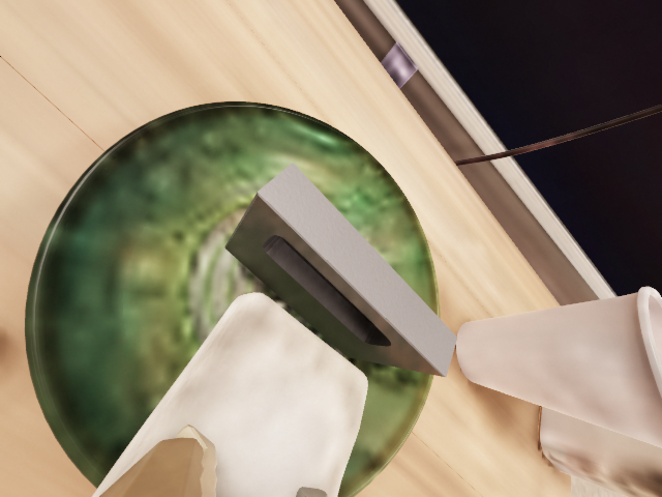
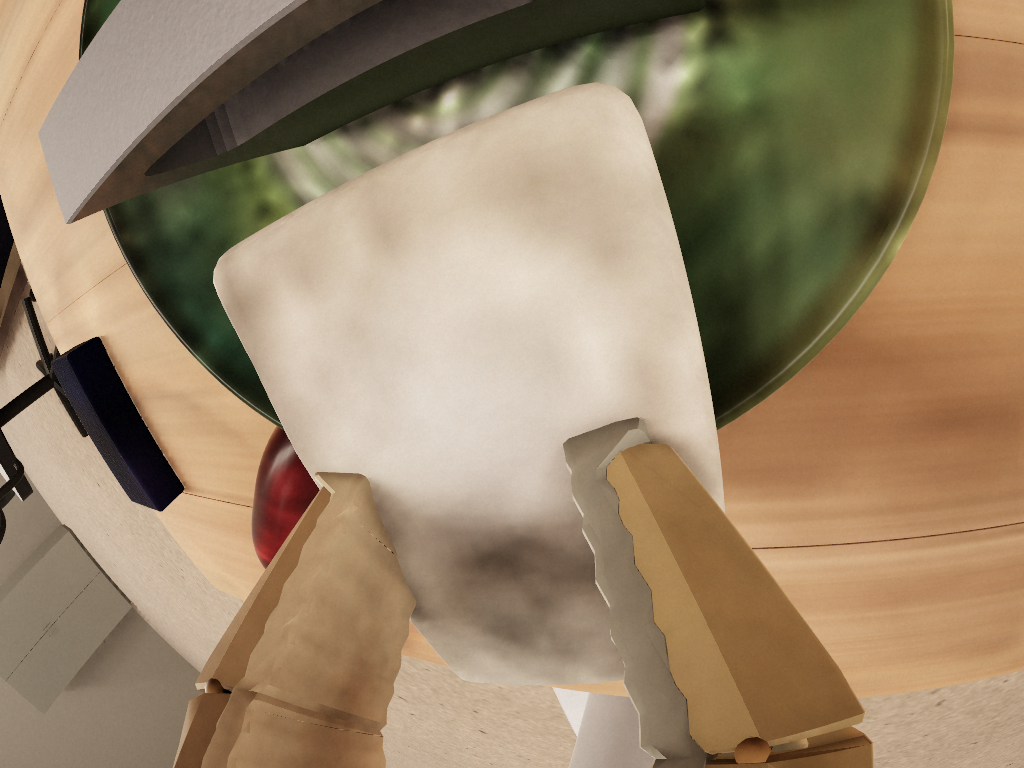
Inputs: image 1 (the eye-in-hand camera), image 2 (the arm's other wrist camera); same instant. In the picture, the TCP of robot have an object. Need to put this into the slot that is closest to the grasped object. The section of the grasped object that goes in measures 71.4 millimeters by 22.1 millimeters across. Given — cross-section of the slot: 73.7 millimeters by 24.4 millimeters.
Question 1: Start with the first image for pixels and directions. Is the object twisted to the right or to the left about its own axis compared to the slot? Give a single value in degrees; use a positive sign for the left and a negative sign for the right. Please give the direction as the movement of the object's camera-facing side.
-7.8

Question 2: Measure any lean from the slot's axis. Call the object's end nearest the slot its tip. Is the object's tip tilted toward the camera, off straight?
No.

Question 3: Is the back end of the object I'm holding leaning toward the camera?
Yes.

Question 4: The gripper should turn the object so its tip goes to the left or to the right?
So the tip goes to the right.

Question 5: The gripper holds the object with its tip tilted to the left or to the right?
The tip is tilted to the left.

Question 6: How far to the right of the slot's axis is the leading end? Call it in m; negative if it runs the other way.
0.0039

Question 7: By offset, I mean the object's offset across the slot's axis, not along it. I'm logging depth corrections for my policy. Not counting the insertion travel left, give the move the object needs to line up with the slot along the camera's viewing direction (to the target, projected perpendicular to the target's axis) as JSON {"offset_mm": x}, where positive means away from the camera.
{"offset_mm": -5.4}

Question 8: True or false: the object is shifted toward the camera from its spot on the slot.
False

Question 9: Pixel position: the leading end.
(311, 336)

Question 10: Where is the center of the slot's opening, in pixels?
(327, 296)

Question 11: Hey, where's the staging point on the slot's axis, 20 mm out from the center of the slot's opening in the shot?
(302, 334)

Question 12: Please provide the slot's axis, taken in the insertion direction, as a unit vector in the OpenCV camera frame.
[0.52, -0.68, 0.52]

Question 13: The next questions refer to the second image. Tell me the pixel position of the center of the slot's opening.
(310, 77)

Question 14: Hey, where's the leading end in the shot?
(388, 165)

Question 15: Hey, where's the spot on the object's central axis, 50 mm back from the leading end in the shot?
(503, 453)

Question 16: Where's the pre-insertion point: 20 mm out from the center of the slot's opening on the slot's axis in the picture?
(352, 197)

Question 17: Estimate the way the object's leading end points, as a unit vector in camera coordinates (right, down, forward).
[-0.34, -0.88, -0.34]

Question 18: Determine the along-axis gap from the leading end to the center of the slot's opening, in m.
0.0173 m

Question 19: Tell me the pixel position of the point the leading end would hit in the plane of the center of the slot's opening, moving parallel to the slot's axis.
(353, 60)

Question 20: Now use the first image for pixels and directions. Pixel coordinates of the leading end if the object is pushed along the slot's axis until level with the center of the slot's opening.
(332, 305)
